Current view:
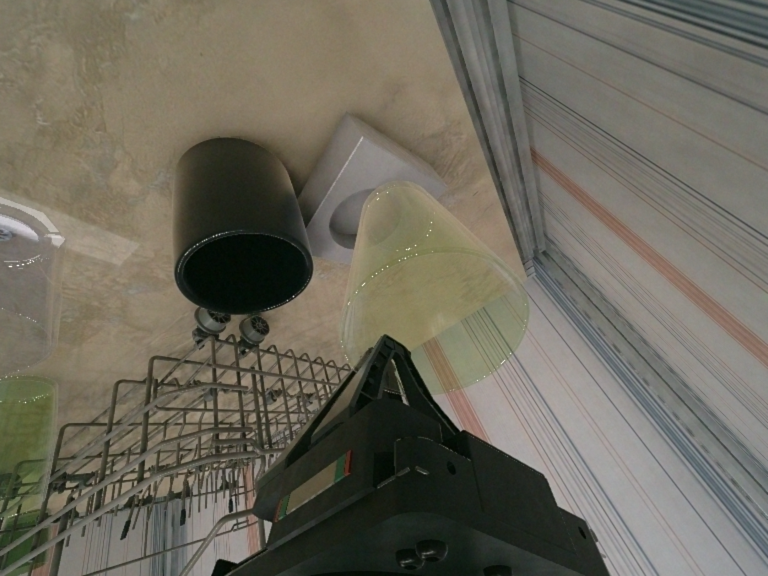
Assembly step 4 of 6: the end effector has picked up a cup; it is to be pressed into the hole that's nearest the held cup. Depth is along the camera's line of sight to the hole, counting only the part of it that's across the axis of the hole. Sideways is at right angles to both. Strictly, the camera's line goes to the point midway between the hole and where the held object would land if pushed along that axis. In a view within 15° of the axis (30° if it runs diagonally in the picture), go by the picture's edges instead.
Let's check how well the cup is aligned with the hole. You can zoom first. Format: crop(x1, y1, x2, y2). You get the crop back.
crop(300, 120, 610, 430)
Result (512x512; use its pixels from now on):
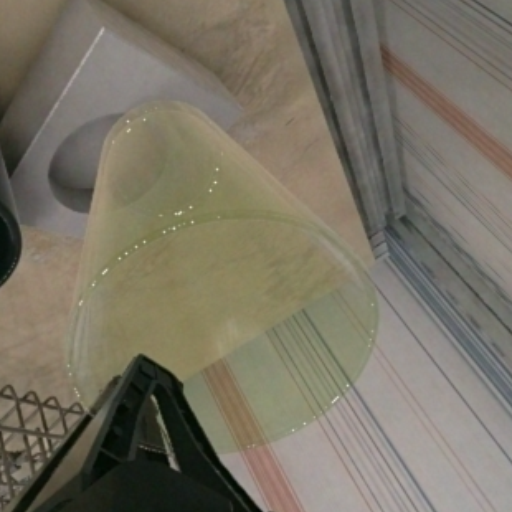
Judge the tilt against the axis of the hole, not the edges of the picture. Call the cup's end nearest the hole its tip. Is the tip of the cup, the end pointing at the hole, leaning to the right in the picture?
Yes
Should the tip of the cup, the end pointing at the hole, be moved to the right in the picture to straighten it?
No
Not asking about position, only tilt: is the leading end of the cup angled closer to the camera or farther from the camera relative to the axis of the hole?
Farther
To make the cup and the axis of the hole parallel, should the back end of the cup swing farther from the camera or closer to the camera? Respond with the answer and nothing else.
Farther
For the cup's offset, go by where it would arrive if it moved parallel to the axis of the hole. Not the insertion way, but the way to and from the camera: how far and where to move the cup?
7.0 mm farther from the camera
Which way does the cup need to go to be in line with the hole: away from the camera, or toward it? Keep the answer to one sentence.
It needs to go away from the camera.
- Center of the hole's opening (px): (109, 168)
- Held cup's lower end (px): (162, 163)
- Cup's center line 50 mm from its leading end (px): (176, 205)
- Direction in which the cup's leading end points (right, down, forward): [-0.07, -0.54, 0.84]
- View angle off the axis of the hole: 45°
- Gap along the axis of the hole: 22.1 mm
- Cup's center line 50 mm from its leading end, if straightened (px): (205, 235)
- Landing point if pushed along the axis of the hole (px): (146, 135)
